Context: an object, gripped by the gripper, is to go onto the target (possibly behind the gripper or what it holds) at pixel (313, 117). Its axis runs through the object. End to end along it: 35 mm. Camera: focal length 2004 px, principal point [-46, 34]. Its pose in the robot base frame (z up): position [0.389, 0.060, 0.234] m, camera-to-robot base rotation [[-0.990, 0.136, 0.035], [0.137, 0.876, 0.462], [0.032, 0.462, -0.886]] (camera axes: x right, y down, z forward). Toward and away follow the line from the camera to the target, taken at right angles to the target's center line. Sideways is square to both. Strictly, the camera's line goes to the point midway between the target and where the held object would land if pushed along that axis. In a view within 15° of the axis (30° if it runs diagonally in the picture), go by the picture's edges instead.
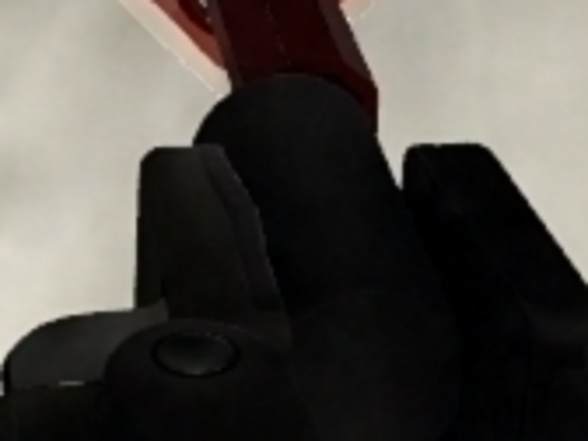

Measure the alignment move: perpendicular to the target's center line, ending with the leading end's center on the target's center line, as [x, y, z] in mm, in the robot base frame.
[-3.7, -0.8, 0.0]
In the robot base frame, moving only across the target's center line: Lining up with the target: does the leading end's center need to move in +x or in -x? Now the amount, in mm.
-x, 3.7 mm
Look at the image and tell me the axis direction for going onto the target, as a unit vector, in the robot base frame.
[0.00, 0.00, -1.00]
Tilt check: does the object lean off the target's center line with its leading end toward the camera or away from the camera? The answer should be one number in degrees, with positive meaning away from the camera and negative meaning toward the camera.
+1.0
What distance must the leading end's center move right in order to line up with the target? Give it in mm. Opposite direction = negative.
+3.8
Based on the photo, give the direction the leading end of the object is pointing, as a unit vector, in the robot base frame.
[-0.01, 0.02, -1.00]
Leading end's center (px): [282, 155]
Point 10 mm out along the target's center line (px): [335, 174]
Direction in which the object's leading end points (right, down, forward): [-0.02, -0.45, 0.89]
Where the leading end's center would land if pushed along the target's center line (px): [273, 130]
